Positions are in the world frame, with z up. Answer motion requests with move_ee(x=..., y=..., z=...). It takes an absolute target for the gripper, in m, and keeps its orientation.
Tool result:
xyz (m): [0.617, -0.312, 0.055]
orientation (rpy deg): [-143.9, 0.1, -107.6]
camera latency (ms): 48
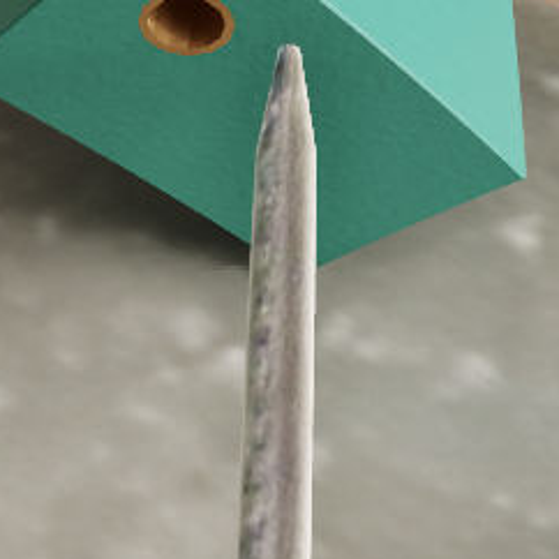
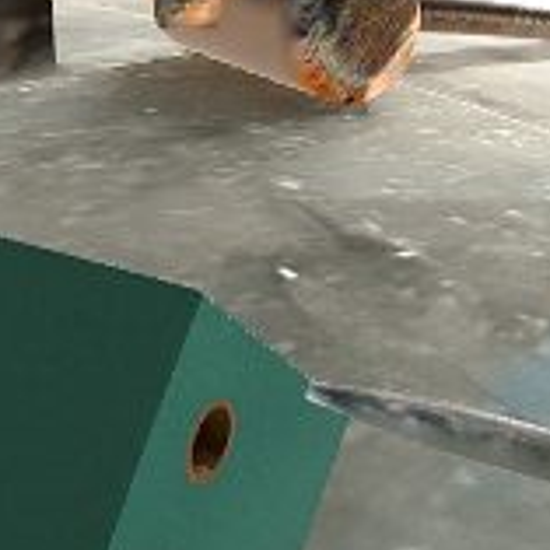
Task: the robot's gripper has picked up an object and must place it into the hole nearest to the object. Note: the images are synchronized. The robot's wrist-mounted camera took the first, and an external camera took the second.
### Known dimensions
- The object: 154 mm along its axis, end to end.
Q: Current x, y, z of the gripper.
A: [0.617, -0.312, 0.055]
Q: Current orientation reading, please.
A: [-143.9, 0.1, -107.6]
